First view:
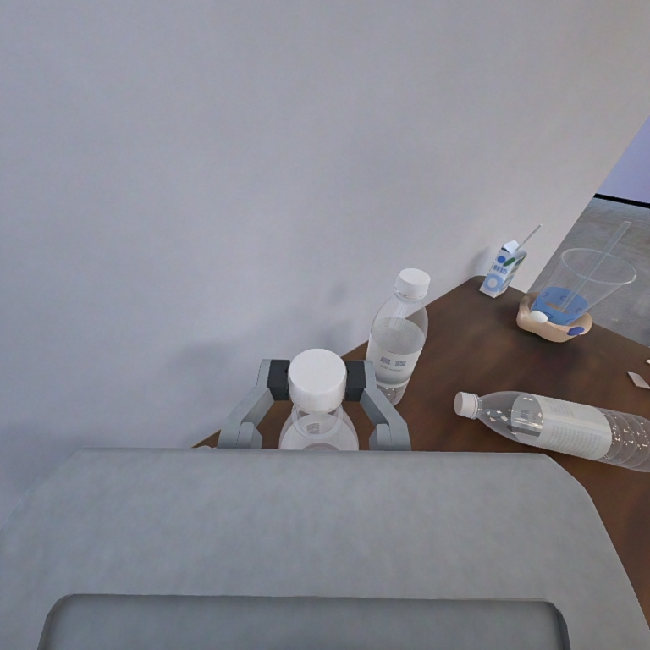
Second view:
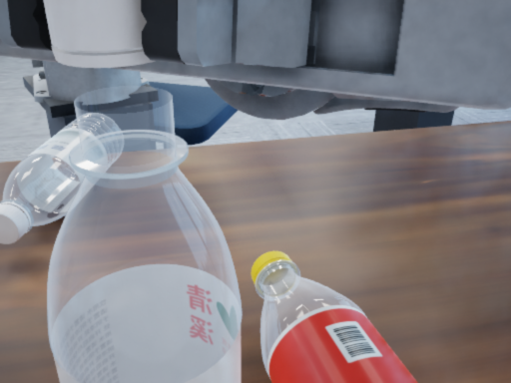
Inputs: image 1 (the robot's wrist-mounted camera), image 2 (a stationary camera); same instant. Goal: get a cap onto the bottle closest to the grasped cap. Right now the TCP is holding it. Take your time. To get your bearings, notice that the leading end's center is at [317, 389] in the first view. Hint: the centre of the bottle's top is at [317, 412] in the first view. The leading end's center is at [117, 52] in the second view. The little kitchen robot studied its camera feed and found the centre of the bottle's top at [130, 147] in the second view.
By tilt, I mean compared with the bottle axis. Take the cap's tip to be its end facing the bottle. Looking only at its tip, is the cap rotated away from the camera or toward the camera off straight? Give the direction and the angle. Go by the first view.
Toward the camera, 1.8°
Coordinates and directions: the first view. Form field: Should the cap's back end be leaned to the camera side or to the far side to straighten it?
The back end should be leaned 1.8° to the camera side.
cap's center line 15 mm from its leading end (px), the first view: [317, 372]
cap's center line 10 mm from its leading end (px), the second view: [111, 12]
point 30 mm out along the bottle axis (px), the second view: [118, 40]
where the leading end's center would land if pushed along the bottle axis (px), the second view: [128, 147]
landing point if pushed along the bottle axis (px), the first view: [318, 412]
